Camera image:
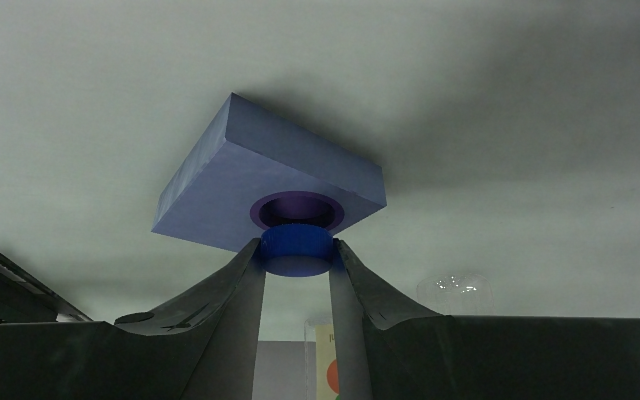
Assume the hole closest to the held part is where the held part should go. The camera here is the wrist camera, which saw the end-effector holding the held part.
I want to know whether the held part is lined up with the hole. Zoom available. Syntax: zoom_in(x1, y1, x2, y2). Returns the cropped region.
zoom_in(210, 170, 350, 310)
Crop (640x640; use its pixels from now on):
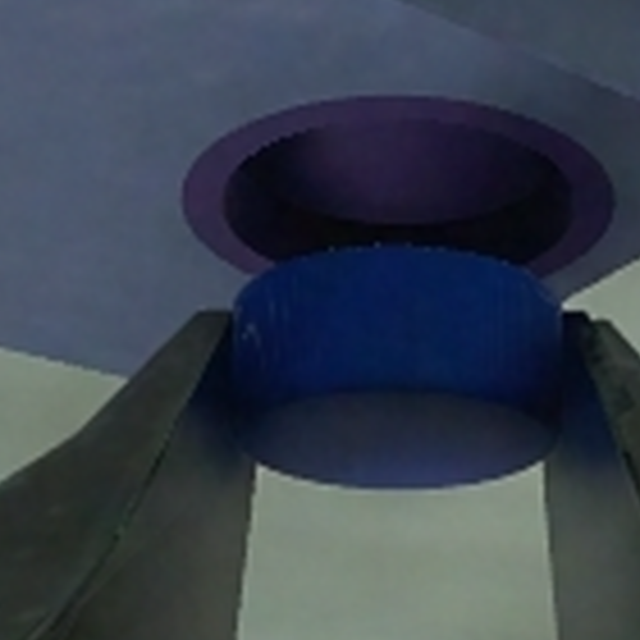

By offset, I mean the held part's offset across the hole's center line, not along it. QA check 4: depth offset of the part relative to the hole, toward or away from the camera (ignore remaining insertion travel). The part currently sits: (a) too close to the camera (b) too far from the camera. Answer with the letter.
b

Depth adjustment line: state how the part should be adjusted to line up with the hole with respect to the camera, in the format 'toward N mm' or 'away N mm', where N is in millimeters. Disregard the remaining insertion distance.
toward 2.4 mm

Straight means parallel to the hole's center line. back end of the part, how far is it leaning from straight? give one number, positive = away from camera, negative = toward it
+2°

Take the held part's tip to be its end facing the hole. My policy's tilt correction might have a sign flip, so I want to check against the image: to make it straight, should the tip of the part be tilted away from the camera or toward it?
The tip should be tilted away from the camera.

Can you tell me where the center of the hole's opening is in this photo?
(399, 211)

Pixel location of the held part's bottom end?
(399, 315)

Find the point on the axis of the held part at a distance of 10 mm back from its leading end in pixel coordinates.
(397, 419)

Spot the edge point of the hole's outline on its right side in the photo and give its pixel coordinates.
(575, 213)

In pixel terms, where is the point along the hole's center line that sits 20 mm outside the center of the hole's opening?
(397, 411)

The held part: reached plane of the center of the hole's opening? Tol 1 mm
No

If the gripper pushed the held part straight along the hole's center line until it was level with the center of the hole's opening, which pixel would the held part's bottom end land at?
(400, 223)

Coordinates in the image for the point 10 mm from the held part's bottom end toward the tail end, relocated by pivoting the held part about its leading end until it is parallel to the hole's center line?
(398, 418)

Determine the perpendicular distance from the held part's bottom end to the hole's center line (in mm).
2.4 mm
